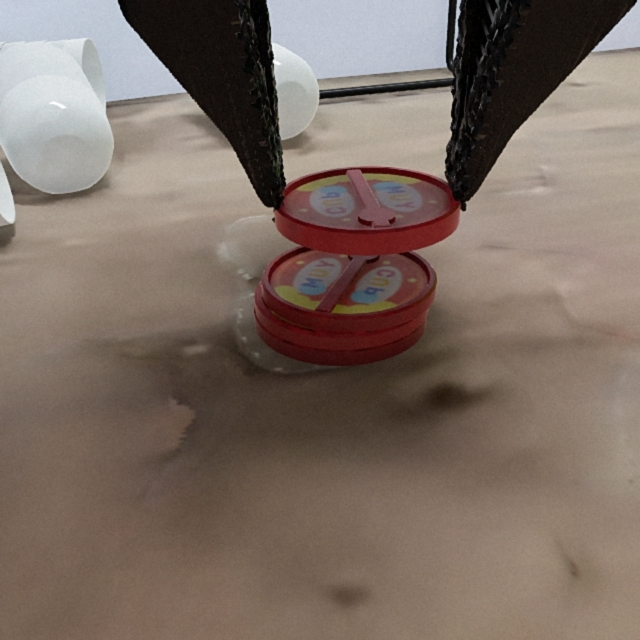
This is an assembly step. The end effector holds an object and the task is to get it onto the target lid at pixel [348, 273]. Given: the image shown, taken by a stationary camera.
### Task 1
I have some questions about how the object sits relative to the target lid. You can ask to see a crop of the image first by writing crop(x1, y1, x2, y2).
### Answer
crop(190, 100, 550, 460)
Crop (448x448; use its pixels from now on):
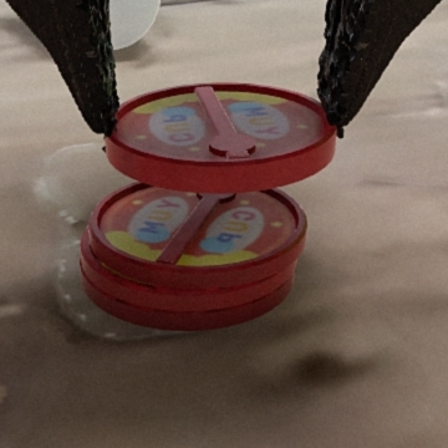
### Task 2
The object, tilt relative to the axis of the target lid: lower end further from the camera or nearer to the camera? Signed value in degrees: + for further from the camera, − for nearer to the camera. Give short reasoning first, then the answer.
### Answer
If it were straight, the object would be seen about 68° from end-on
It's seen about 68° from end-on
Its tail end leans 68 - 68 = 0°
So: 0
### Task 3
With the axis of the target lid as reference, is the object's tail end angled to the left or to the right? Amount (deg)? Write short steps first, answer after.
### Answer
Lower end at [219, 145]
10 mm back along its center line: [219, 101]
If it were straight, that would be at [220, 102]
The difference has a component of 0.5 px to the left
At about 4.69 px/mm, that's 0.5 / 4.69 = 0.1 mm
Its tail end leans asin(0.1 / 10) = 1° that way, so its lower end points to the right
So: left, 1°
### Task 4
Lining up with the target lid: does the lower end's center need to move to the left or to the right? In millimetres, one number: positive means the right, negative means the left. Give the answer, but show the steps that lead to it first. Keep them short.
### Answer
Lower end at [219, 145], target lid at [197, 215]
Gap along the axis ≈ 17.2 mm
Pushed straight on, it lands at [218, 215]
Its miss has a component of 21.5 px to the right
Scale that way ≈ 4.38 px/mm
Offset = 21.5 / 4.38 = 4.9 mm
So: -4.9
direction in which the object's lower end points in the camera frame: [0.03, 0.87, 0.50]
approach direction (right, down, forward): [0.02, 0.86, 0.51]
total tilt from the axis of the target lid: 1°
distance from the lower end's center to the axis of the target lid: 4.9 mm
